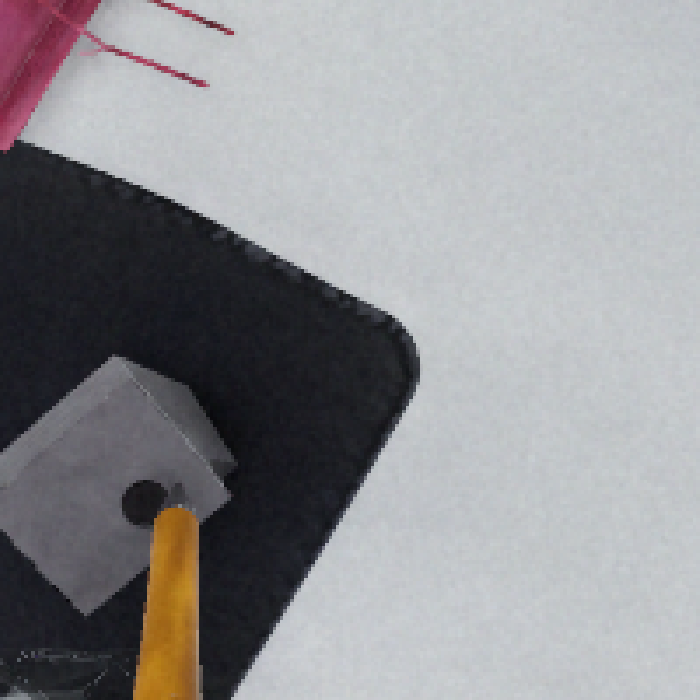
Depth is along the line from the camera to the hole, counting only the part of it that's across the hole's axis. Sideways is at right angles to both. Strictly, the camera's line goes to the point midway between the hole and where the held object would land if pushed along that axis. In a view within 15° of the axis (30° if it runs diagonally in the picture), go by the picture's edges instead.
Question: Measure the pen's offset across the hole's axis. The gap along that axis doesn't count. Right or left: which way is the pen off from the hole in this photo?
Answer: It's off to the right.
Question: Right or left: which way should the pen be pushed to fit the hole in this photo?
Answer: It should be pushed to the left.
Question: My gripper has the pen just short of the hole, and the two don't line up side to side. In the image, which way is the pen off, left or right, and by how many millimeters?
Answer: Right, 8.8 mm
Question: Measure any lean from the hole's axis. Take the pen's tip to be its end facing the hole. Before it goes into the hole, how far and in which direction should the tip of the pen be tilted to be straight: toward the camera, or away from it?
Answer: 9.0° away from the camera
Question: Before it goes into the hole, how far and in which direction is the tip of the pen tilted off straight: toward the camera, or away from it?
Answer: 9.0° toward the camera
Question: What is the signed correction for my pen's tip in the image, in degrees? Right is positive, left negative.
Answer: -14.4°
